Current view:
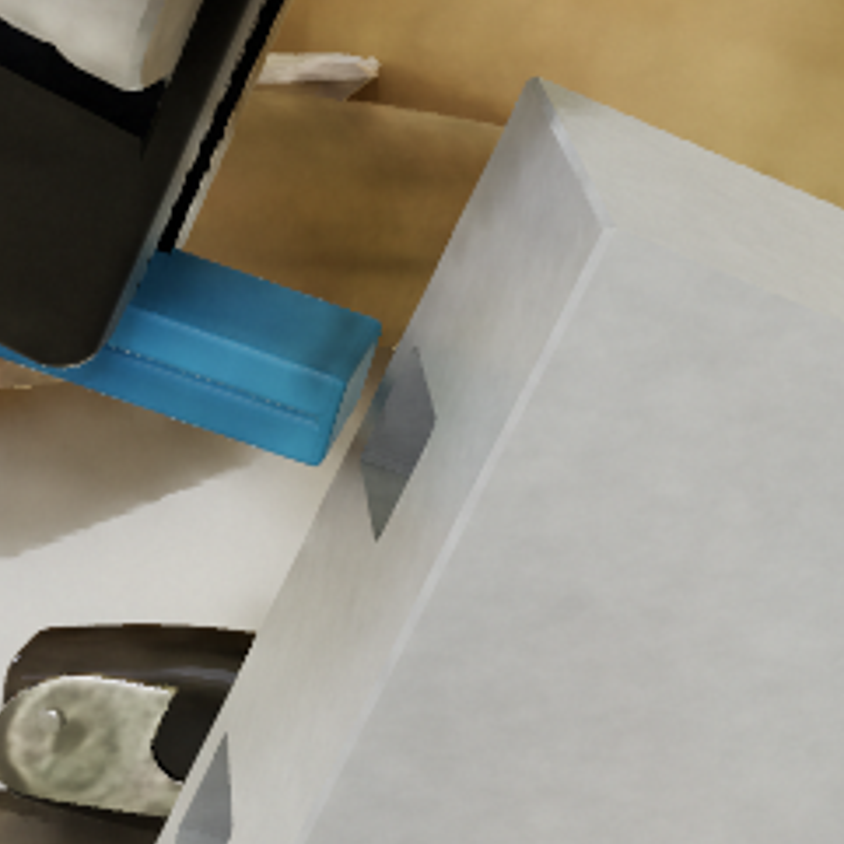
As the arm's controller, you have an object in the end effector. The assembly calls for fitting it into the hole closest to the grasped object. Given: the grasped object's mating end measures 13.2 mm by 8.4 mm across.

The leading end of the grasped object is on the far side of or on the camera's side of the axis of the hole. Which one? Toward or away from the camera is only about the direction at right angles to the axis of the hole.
far side
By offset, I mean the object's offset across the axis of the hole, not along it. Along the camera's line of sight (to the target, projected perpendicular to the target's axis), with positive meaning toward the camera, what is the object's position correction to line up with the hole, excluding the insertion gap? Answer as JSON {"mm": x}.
{"mm": 6.7}
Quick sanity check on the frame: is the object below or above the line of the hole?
Above
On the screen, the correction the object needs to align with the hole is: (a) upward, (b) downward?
(b) downward
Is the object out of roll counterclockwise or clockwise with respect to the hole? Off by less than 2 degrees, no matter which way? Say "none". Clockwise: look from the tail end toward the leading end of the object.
clockwise
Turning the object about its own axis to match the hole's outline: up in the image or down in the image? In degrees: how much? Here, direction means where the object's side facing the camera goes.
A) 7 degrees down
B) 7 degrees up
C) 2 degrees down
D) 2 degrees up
B
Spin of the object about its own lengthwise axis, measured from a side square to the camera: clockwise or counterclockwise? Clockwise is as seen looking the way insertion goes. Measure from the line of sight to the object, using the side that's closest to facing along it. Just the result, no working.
clockwise
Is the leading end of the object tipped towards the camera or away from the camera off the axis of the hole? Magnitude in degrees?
18 degrees towards
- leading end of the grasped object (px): (352, 394)
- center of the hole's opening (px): (396, 440)
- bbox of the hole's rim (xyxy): [358, 341, 437, 546]
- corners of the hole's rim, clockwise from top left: (415, 341), (437, 422), (375, 546), (358, 457)
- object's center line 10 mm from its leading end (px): (232, 350)
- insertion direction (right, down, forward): [0.87, 0.35, 0.36]
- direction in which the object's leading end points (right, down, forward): [0.94, 0.34, 0.05]
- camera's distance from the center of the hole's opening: 18.8 cm
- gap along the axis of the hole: 2.9 mm
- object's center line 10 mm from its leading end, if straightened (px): (233, 349)
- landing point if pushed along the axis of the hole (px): (386, 406)
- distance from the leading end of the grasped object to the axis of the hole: 7.1 mm
